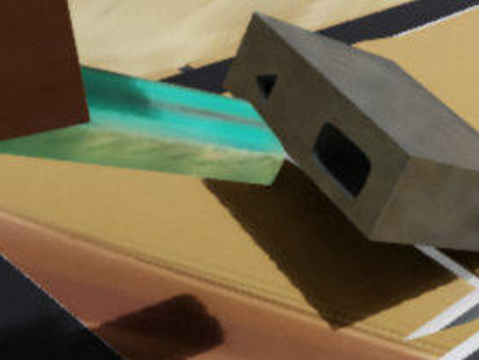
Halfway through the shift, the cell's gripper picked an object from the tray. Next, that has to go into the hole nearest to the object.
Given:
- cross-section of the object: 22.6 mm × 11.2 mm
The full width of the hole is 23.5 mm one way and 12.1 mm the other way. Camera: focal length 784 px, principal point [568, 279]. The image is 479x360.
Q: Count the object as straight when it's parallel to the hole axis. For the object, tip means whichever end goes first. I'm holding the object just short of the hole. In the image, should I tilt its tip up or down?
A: Down

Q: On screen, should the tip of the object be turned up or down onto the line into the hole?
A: down

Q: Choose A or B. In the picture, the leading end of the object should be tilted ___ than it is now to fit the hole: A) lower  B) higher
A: A

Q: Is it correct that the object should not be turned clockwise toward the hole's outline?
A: Yes

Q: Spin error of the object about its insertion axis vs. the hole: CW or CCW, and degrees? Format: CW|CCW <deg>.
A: CW 7

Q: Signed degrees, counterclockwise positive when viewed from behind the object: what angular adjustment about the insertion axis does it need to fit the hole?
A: +7
